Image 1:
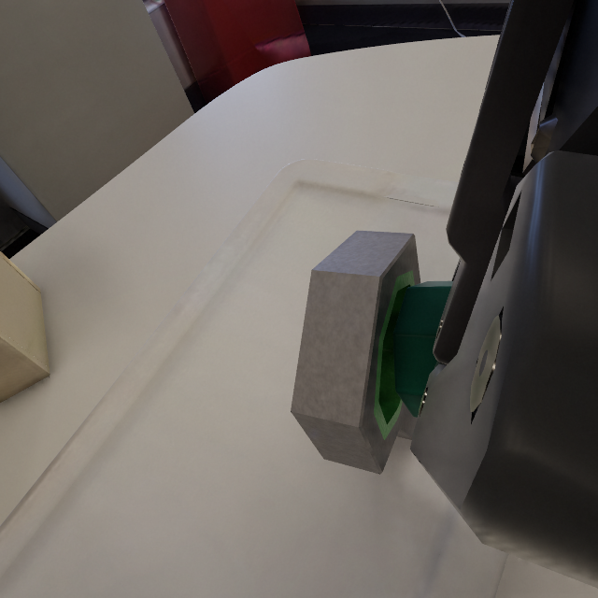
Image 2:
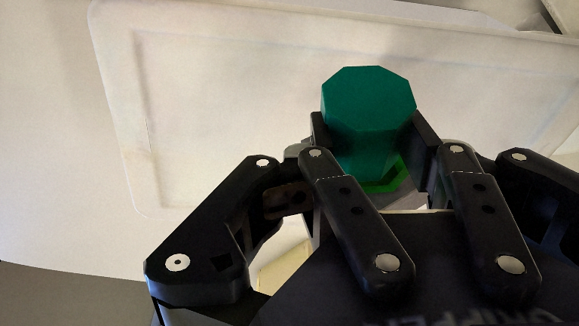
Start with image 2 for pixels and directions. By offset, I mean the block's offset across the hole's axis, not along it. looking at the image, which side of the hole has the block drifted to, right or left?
left
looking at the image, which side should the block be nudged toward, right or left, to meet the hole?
right
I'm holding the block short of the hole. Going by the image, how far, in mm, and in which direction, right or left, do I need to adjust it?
3.4 mm, right
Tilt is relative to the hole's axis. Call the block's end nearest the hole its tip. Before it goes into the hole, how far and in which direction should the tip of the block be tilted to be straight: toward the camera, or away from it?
11° toward the camera
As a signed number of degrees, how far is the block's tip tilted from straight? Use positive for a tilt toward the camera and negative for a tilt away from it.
-11°
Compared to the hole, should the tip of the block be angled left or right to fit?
Right.
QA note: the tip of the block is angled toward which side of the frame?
Left
